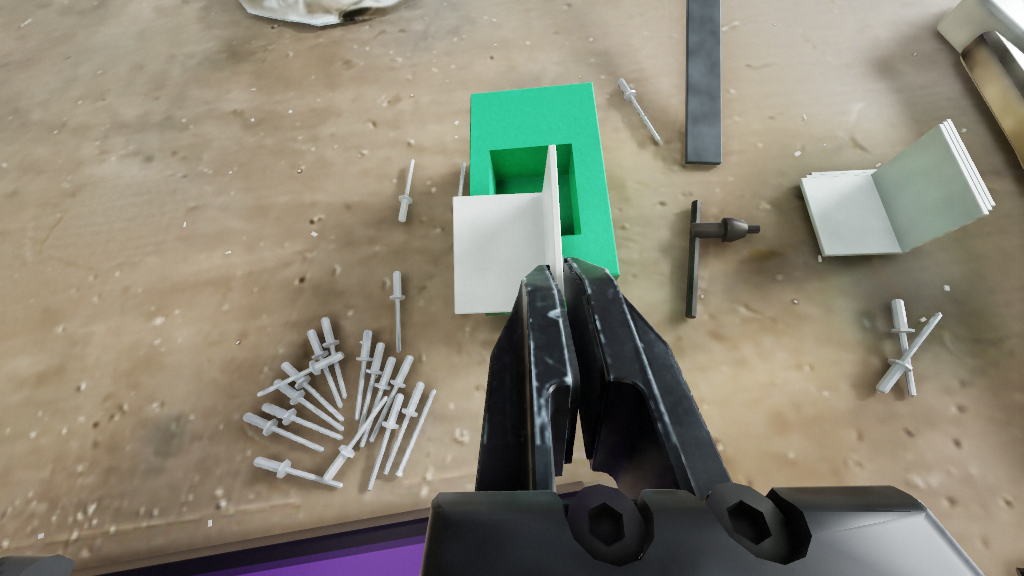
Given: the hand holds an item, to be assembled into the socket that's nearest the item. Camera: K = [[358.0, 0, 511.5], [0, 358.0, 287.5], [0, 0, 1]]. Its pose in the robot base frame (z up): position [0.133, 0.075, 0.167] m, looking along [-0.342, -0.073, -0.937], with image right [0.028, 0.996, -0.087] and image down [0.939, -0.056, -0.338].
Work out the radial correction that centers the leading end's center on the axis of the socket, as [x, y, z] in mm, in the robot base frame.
[-30.4, 11.9, 0.0]
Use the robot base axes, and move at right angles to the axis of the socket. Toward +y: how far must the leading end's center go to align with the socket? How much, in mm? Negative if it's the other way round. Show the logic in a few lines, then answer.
Move to the right ≈ 14.5 mm, along [-0.08, 1.00, 0.00]
Move away from the viewer ≈ 29.2 mm, along [-1.00, -0.08, 0.00]
y: 14.5 × 1.0 + 29.2 × -0.08 = 12.2 mm
Answer: 12.2
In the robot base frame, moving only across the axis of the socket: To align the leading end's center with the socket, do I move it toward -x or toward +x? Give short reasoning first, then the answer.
Move to the right ≈ 14.5 mm, along [-0.08, 1.00, 0.00]
Move away from the viewer ≈ 29.2 mm, along [-1.00, -0.08, 0.00]
x: 14.5 × -0.08 + 29.2 × -1.0 = -30.4 mm
Answer: -x
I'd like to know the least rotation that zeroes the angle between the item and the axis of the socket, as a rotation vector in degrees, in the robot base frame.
[3, -12, 0]
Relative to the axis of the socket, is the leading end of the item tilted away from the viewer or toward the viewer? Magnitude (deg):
12 deg away
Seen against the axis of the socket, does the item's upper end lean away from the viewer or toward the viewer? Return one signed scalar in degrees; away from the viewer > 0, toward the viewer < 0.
-12
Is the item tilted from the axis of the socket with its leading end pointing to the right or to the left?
Left
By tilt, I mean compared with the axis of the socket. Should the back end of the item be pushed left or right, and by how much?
Left, 2°
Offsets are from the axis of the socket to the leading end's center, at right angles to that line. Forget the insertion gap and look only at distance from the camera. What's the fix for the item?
Move it away from the camera.
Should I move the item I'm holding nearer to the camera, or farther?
I should move it farther.
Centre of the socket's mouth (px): (532, 189)
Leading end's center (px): (502, 253)
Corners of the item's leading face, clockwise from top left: (453, 198), (547, 194), (553, 310), (455, 314)
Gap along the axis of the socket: 7.1 mm
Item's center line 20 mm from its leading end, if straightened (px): (494, 224)
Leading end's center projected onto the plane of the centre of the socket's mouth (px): (504, 261)
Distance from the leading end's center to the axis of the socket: 32.6 mm
